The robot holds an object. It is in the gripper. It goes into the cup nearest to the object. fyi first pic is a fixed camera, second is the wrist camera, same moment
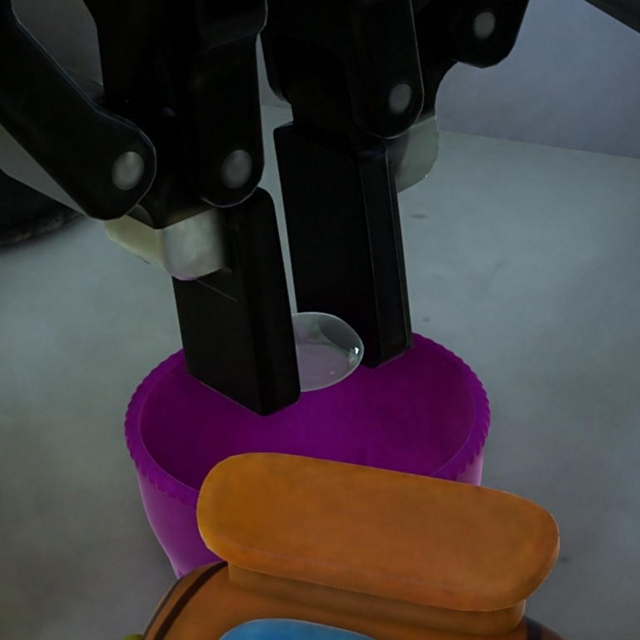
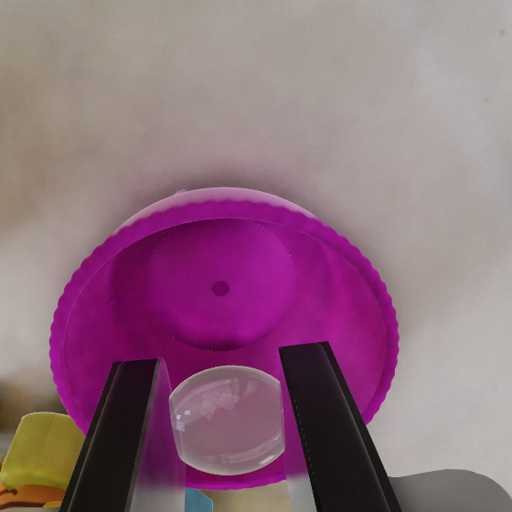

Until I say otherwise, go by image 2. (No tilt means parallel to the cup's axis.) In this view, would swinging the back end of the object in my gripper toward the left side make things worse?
Yes
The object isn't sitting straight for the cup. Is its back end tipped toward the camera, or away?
Toward
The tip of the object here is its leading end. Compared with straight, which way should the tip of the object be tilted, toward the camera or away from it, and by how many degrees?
Toward the camera, 4°
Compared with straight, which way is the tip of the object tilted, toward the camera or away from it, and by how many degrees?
Away from the camera, 4°
